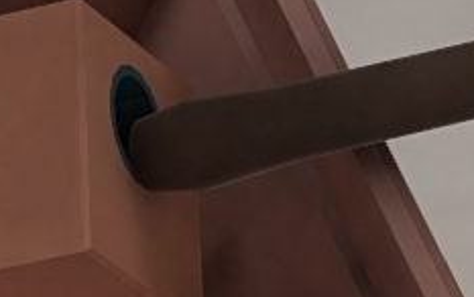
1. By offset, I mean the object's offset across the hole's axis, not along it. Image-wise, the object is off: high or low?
Low
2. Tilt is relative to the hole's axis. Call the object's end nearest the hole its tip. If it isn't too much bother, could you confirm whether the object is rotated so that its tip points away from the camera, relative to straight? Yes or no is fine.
Yes
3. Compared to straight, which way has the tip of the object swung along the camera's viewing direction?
Away from the camera
